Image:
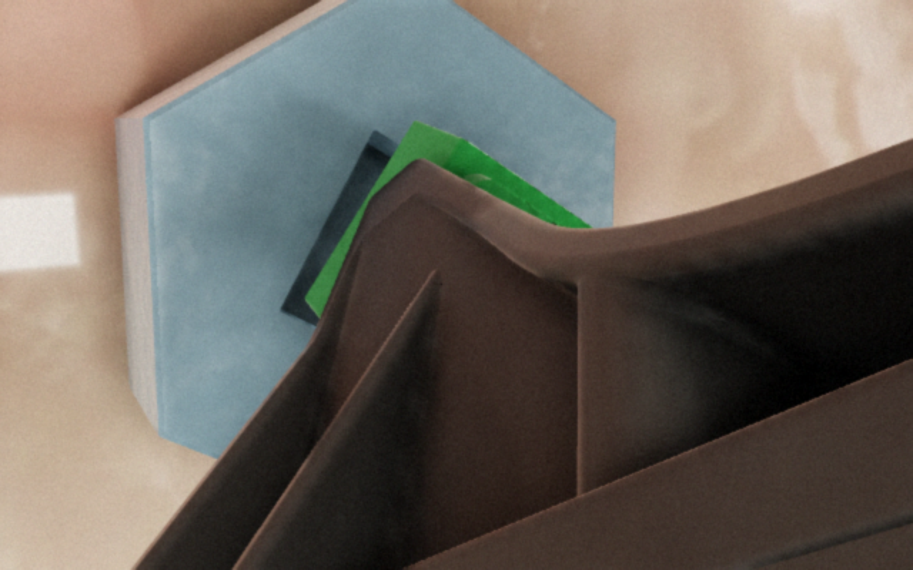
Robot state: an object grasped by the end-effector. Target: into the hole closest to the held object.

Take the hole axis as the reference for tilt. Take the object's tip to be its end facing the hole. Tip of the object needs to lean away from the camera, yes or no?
No

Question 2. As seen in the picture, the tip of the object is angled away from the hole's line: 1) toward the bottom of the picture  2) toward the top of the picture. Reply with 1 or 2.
2

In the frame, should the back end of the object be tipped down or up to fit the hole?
up

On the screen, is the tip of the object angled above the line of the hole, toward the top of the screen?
Yes

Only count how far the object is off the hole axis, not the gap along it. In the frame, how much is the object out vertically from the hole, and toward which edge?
2.5 mm, toward the top edge
